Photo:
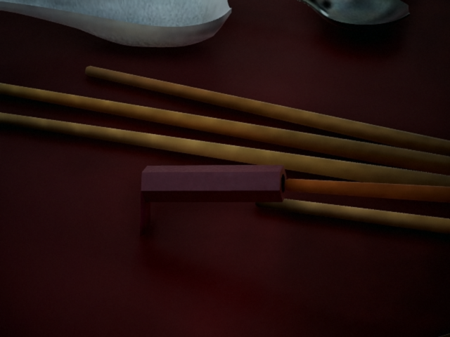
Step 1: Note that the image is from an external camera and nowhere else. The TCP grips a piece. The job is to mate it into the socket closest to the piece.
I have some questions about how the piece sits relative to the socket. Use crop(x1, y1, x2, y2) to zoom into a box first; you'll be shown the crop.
crop(260, 120, 370, 230)
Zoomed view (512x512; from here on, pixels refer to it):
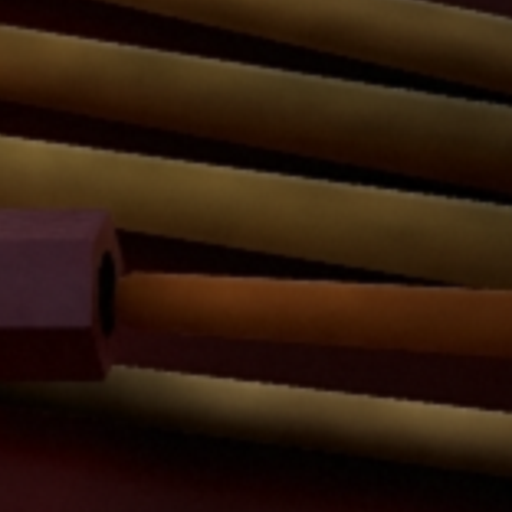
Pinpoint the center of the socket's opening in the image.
(107,294)
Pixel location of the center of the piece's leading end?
(117,300)
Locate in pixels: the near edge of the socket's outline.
(98,294)
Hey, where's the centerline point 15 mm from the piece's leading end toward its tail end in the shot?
(324,313)
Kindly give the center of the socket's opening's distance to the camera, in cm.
39.6 cm
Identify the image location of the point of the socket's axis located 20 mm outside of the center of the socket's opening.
(385,293)
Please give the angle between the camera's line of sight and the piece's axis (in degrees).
77°
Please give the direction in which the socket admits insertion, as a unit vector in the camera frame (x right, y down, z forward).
[-0.97, 0.01, 0.25]
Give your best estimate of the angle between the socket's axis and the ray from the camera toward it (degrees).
78°
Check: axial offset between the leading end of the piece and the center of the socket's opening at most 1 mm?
yes
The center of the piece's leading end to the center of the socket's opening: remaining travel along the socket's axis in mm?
0.7 mm
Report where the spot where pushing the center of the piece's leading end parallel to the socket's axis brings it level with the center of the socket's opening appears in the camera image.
(108,300)
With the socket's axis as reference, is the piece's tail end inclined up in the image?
no
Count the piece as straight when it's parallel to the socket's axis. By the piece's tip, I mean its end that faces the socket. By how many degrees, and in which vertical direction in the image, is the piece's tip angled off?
4° up
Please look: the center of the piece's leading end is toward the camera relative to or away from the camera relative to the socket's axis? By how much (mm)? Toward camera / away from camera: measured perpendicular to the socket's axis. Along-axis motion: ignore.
away, 0.4 mm
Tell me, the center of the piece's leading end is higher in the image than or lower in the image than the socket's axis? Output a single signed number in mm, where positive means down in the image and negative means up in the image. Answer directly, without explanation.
+0.5
